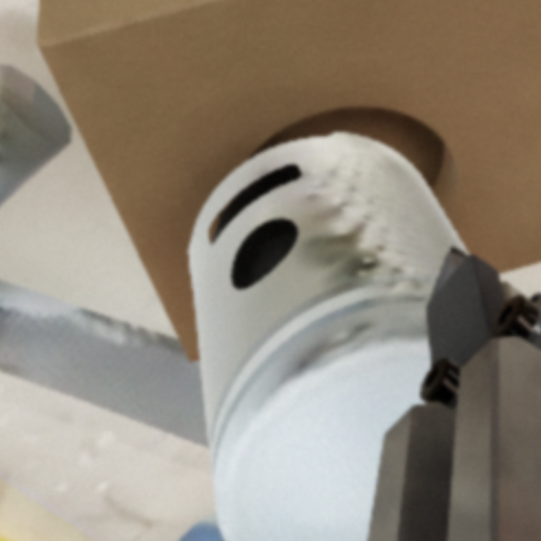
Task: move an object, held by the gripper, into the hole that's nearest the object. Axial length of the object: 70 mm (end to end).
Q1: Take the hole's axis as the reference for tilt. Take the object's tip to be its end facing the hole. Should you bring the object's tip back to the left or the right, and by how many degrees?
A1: The right, 3°
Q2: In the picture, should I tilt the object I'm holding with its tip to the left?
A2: No
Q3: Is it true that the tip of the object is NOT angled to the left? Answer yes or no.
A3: no
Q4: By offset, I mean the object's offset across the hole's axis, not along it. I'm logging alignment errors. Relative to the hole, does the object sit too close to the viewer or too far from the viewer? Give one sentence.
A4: It sits too close to the viewer.
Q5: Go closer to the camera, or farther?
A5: Farther.
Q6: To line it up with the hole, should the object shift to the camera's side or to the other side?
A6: the other side
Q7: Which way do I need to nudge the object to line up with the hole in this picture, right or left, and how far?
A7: Right, 9 mm
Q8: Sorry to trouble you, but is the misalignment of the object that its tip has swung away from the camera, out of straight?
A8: Yes
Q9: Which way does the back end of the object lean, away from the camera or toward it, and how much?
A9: Toward the camera, 11 degrees.
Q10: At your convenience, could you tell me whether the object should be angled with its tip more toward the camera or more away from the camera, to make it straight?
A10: Toward
